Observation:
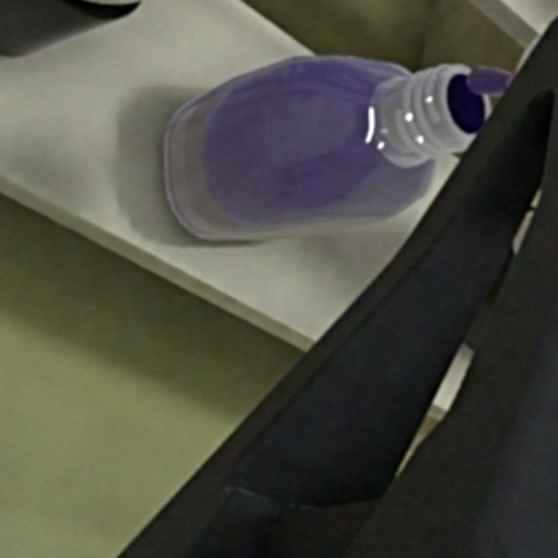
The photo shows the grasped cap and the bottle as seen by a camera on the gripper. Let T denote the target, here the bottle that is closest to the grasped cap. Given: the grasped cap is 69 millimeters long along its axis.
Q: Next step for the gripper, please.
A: Tilt the grasped cap's tail end 10° toward the top of the picture and 29° to the far side, pivoting on its leading end. Move the grasped cap 3 mm toward the bottom of the picture. Then push it straight in.
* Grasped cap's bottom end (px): (475, 79)
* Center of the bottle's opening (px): (466, 103)
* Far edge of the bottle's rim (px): (484, 98)
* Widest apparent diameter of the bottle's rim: 62 px
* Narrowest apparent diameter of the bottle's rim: 37 px
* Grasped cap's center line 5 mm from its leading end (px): (491, 81)
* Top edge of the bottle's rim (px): (458, 73)
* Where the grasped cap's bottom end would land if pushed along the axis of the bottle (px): (461, 84)
